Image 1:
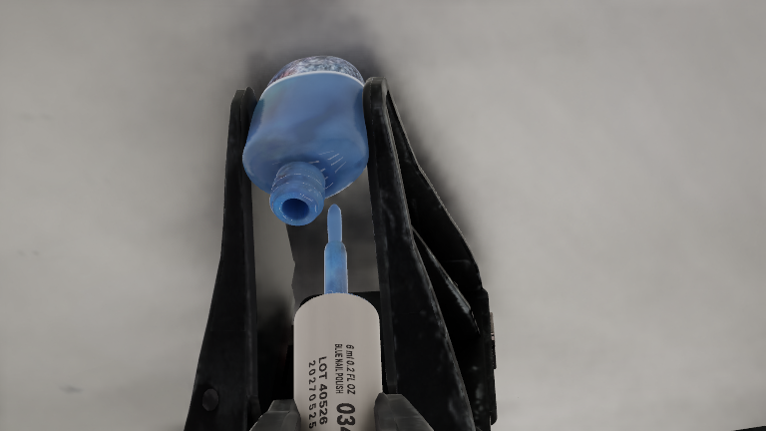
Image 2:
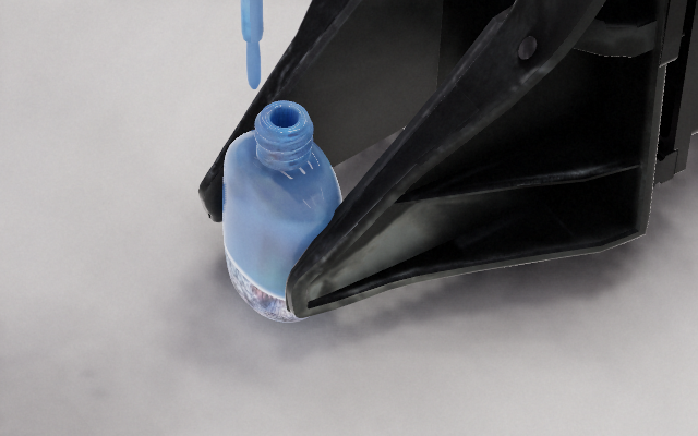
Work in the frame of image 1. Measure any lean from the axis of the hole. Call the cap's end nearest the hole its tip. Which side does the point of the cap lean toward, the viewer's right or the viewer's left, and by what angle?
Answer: The viewer's left, 5°

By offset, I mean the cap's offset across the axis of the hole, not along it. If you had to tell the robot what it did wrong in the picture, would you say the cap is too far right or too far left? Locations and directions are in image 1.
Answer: I'd say it's too far right.

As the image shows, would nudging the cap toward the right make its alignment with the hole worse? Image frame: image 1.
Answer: Yes

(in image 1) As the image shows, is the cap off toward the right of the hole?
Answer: Yes

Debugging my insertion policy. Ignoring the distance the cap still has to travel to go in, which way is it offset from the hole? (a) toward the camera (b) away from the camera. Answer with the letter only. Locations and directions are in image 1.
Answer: a
